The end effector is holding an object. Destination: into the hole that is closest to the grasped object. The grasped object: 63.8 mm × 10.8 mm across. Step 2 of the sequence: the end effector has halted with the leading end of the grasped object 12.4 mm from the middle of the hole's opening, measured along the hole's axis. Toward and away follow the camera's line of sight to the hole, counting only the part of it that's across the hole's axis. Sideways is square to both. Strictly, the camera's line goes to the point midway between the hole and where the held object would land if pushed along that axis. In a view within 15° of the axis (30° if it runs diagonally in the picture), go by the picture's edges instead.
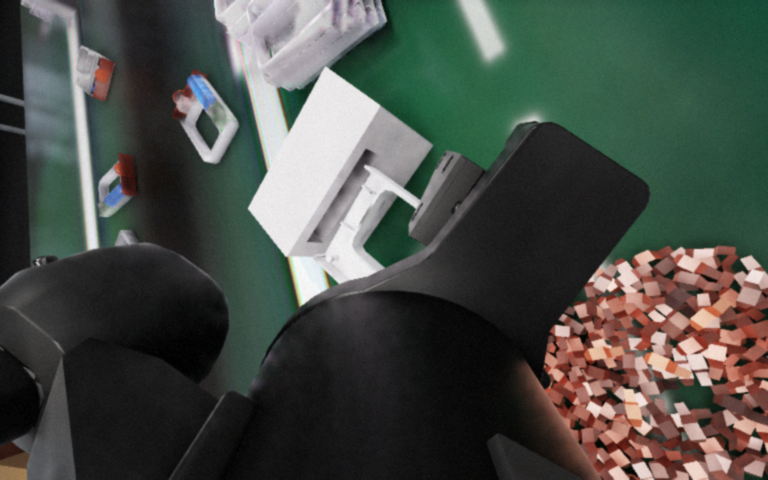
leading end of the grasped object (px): [343, 214]
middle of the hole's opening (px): [342, 199]
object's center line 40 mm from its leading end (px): [393, 256]
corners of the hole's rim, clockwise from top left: [365, 148], [380, 155], [323, 243], [306, 241]
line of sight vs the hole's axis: 54.2 deg
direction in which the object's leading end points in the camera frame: [-0.72, -0.59, 0.37]
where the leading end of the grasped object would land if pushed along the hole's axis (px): [331, 202]
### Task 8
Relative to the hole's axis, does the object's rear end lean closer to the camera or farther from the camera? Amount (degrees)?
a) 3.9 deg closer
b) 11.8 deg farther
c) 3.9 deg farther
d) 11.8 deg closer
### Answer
c
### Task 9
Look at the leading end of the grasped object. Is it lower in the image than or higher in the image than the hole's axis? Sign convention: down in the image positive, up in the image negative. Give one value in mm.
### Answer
6.2
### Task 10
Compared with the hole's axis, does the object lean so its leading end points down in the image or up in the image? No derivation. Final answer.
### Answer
down
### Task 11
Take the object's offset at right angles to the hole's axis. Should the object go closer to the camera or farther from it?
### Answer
Farther
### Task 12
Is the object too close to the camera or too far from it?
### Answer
Too close
